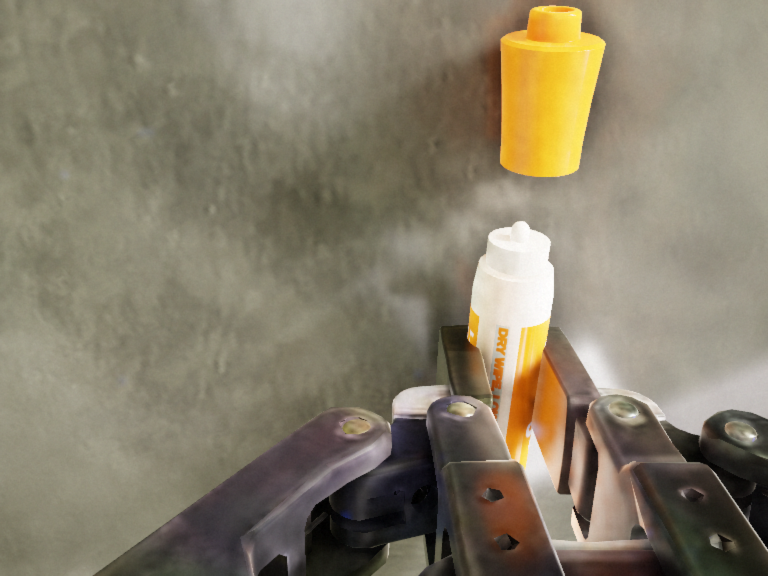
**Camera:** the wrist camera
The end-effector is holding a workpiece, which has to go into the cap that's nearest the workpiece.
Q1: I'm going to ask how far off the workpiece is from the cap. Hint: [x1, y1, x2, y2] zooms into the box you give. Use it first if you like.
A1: [300, 30, 670, 400]
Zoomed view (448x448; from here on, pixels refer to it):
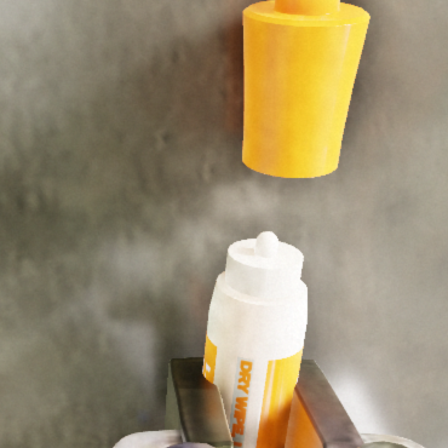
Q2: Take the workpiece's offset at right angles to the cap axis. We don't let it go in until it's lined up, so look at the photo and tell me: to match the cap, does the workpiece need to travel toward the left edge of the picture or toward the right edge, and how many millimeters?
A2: Toward the right edge, 2 mm
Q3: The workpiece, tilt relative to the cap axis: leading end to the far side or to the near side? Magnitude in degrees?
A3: Far side, 2°
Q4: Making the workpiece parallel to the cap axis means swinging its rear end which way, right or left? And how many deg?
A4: Right, 2°
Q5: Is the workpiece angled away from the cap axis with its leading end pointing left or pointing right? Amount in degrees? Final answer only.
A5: Right, 2°
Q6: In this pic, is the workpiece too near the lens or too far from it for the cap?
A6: Too near
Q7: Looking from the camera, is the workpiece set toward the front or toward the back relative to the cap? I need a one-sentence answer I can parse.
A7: It is set toward the front.
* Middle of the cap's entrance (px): [289, 161]
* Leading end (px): [268, 232]
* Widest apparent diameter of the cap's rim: 86 px
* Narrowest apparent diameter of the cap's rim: 29 px
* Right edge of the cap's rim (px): [333, 164]
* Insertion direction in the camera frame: [0.00, -0.87, -0.50]
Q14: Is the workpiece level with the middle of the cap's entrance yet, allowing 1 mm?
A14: No
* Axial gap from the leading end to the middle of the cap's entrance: 11 mm
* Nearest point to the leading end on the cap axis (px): [282, 225]
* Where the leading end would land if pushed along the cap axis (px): [275, 167]
